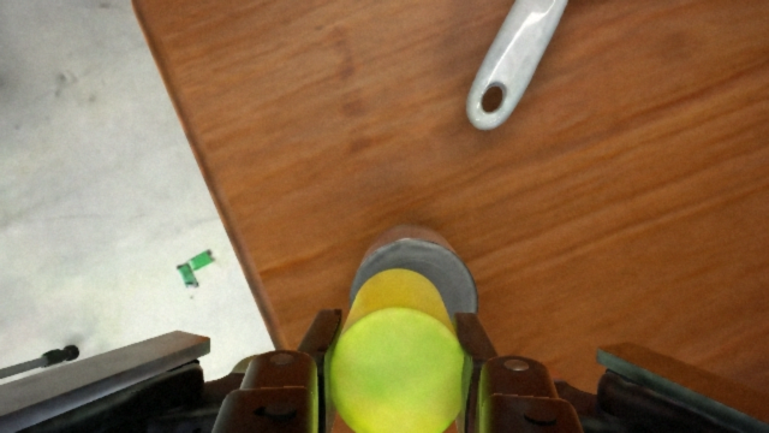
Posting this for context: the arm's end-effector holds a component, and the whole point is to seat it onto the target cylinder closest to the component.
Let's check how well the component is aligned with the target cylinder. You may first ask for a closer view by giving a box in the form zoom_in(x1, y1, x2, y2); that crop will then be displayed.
zoom_in(250, 120, 530, 400)
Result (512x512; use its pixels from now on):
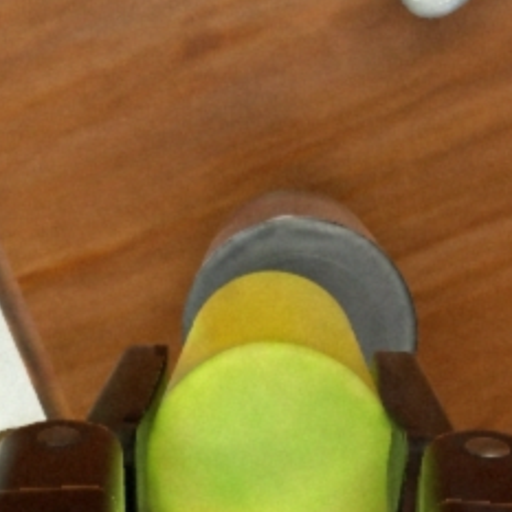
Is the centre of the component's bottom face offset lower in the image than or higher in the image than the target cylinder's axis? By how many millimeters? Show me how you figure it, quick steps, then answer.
Leading end at (271, 353), target cylinder at (299, 335)
Gap along the axis ≈ 5.0 mm
Pushed straight on, it lands at (271, 346)
Its miss has a component of 11.3 px down in the image
Scale that way ≈ 5.41 px/mm
Offset = 11.3 / 5.41 = 2.1 mm
Final answer: Lower, 2.1 mm
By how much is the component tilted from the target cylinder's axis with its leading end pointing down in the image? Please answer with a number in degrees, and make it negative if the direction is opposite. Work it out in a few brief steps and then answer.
Leading end at (271, 353)
50 mm back along its center line: (271, 444)
If it were straight, that would be at (271, 454)
The difference has a component of 9.9 px up in the image
At about 7.8 px/mm, that's 9.9 / 7.8 = 1.3 mm
Its back end leans asin(1.3 / 50) = 1° that way, so its leading end points down in the image
Final answer: 1
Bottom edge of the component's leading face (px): (271, 435)
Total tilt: 1°
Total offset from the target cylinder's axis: 5.5 mm
